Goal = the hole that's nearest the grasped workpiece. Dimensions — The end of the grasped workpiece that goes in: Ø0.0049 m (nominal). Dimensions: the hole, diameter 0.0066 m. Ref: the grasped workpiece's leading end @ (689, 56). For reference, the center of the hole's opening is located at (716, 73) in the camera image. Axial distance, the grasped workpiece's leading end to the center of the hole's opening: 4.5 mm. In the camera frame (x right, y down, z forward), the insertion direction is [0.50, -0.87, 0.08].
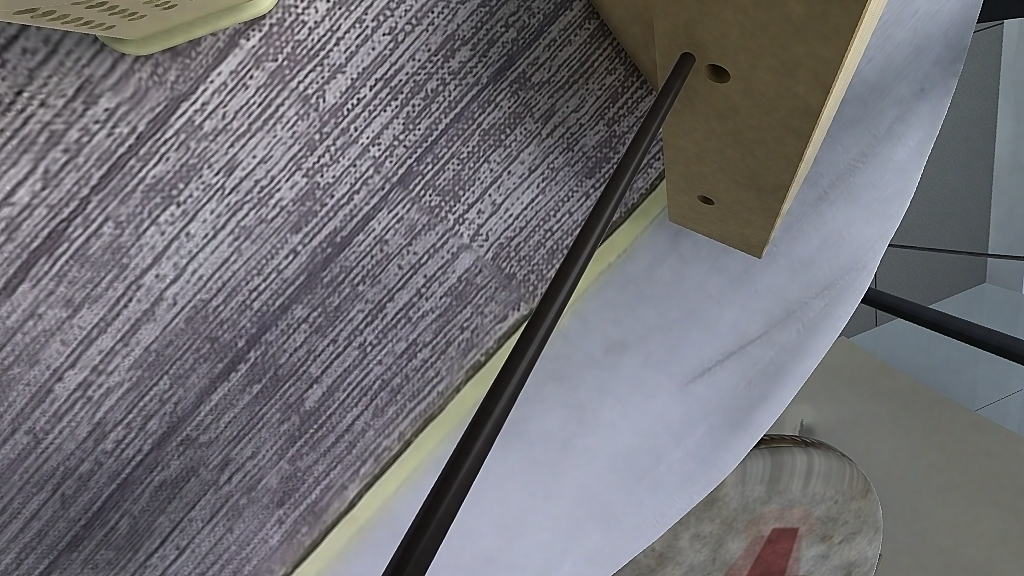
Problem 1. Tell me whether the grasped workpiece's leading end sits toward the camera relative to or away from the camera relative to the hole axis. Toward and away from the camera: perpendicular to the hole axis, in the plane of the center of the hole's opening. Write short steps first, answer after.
Leading end at (689, 56), hole at (716, 73)
Gap along the axis ≈ 4.5 mm
Pushed straight in, it lands at (699, 38)
Its miss has a component of 24.1 px toward the camera
Scale that way ≈ 2.8 px/mm
Offset = 24.1 / 2.8 = 8.6 mm
So: Toward
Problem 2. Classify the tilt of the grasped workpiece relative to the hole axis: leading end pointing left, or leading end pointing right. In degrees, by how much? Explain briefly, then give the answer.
Leading end at (689, 56)
50 mm back along its center line: (577, 259)
If it were straight, that would be at (575, 258)
The difference has a component of 2.3 px right
At about 4.88 px/mm, that's 2.3 / 4.88 = 0.5 mm
Its tail end leans asin(0.5 / 50) = 1° that way, so its leading end points left
So: Left, 1°
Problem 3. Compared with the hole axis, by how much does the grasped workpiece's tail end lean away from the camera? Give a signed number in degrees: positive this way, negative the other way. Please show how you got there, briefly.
Leading end at (689, 56)
50 mm back along its center line: (577, 259)
If it were straight, that would be at (575, 258)
The difference has a component of 0.2 px away from the camera
At about 0.9 px/mm, that's 0.2 / 0.9 = 0.2 mm
Its tail end leans asin(0.2 / 50) = 0° that way
So: 0
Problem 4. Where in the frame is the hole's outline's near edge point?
(721, 66)
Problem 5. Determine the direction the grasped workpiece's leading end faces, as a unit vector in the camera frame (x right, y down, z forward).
[0.49, -0.87, 0.08]
